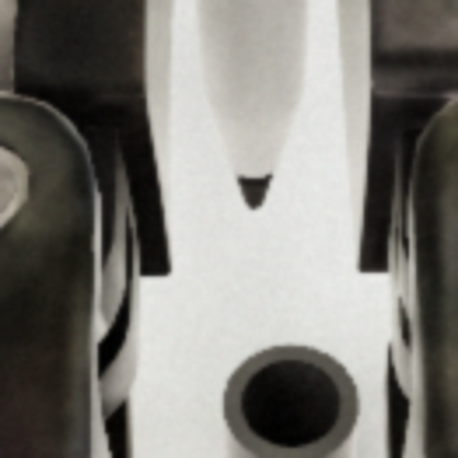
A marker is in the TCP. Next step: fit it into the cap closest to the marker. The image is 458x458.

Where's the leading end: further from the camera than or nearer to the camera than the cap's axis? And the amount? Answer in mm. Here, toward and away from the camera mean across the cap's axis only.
Further, 2 mm
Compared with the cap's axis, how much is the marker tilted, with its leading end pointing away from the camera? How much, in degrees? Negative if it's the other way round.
1
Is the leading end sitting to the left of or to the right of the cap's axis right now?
Left
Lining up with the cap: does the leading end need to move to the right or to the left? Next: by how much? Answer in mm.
Right, 4 mm
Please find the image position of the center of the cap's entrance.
x=290, y=403
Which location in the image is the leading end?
x=254, y=205
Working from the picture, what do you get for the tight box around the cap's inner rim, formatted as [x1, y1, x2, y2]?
[241, 360, 340, 447]
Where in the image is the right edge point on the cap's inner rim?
x=341, y=403
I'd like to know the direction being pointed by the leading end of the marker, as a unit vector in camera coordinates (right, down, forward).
[-0.02, 0.68, 0.74]
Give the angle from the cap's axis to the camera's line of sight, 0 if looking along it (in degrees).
31°
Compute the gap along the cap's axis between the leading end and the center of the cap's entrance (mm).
28 mm
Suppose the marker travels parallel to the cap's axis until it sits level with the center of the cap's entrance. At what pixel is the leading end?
x=253, y=384
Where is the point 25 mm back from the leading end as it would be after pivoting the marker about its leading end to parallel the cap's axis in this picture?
x=255, y=7
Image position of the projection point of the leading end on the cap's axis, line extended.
x=296, y=224
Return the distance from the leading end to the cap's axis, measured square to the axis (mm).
4 mm
